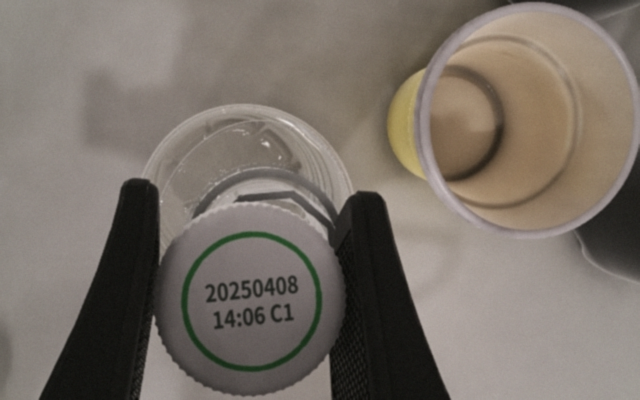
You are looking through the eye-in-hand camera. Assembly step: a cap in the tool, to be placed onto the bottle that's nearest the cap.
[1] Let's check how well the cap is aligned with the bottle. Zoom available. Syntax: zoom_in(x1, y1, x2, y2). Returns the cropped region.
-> zoom_in(40, 20, 420, 400)
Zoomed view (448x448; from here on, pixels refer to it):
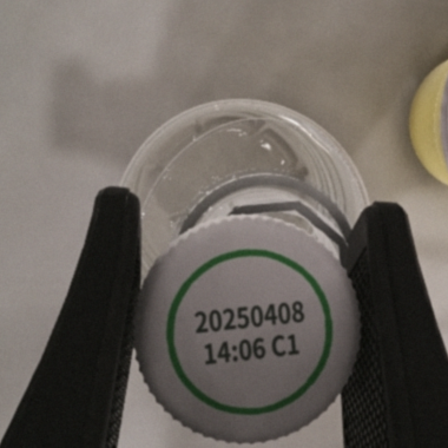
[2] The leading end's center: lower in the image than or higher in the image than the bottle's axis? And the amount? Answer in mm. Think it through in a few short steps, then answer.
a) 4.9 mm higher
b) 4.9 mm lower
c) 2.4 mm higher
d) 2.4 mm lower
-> Leading end at (243, 318), bottle at (274, 281)
Gap along the axis ≈ 3.0 mm
Pushed straight on, it lands at (241, 314)
Its miss has a component of 31.9 px down in the image
Scale that way ≈ 6.45 px/mm
Offset = 31.9 / 6.45 = 4.9 mm
=> b
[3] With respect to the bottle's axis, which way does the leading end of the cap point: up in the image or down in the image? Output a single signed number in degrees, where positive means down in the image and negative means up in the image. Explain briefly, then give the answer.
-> Leading end at (243, 318)
10 mm back along its center line: (248, 327)
If it were straight, that would be at (248, 333)
The difference has a component of 6.0 px up in the image
At about 7.12 px/mm, that's 6.0 / 7.12 = 0.8 mm
Its rear end leans asin(0.8 / 10) = 5° that way, so its leading end points down in the image
=> 5
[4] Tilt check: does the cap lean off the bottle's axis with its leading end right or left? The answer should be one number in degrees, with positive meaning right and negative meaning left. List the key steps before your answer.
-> Leading end at (243, 318)
10 mm back along its center line: (248, 327)
If it were straight, that would be at (248, 333)
The difference has a component of 0.4 px right
At about 7.26 px/mm, that's 0.4 / 7.26 = 0.1 mm
Its rear end leans asin(0.1 / 10) = 1° that way, so its leading end points left
=> -1
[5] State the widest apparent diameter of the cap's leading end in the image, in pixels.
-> 211
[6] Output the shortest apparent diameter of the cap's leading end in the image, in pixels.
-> 206
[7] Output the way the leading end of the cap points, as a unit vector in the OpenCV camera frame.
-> [-0.17, -0.01, 0.99]
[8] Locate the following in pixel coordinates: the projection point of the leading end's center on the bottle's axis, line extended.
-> (276, 284)
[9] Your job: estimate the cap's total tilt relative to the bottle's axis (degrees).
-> 5
